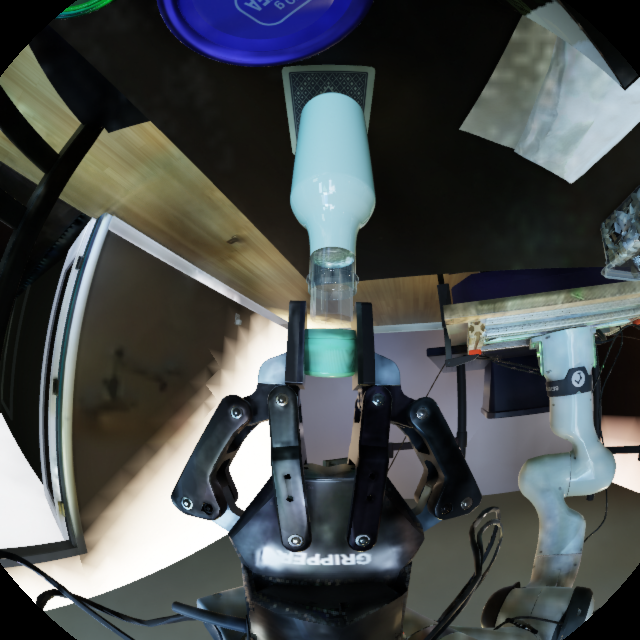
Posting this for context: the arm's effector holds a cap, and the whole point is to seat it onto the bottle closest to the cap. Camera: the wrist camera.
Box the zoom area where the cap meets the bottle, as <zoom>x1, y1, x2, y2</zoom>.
<zoom>290, 290, 390, 390</zoom>
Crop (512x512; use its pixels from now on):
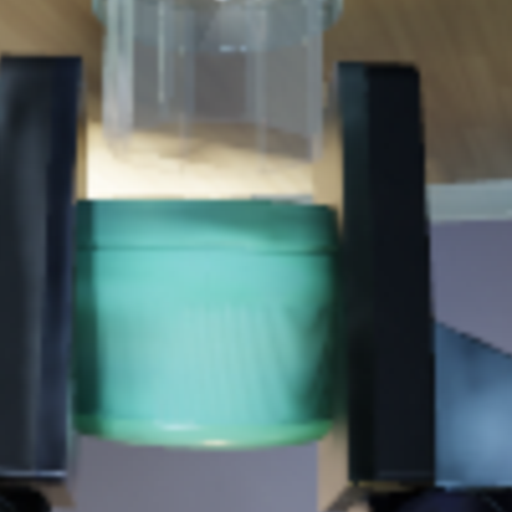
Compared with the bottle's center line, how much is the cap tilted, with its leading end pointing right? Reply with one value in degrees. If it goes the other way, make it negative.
1
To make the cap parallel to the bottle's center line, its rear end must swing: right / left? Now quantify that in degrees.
Right, 1 degree
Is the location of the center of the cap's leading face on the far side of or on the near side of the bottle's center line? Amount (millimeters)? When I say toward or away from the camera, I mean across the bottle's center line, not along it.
Far side, 2 mm
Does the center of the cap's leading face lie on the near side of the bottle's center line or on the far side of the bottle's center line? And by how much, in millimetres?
Far side, 2 mm
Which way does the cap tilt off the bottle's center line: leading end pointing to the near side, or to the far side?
Near side
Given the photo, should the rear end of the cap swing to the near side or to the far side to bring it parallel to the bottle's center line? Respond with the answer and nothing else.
Near side
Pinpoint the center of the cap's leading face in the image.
x=206, y=206
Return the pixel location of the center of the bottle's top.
x=215, y=148
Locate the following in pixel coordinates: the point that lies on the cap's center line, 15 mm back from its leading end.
x=200, y=372
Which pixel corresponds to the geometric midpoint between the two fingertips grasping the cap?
x=205, y=95
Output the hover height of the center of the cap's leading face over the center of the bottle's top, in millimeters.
5 mm
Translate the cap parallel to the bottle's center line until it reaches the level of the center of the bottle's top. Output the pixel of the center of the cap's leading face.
x=206, y=156
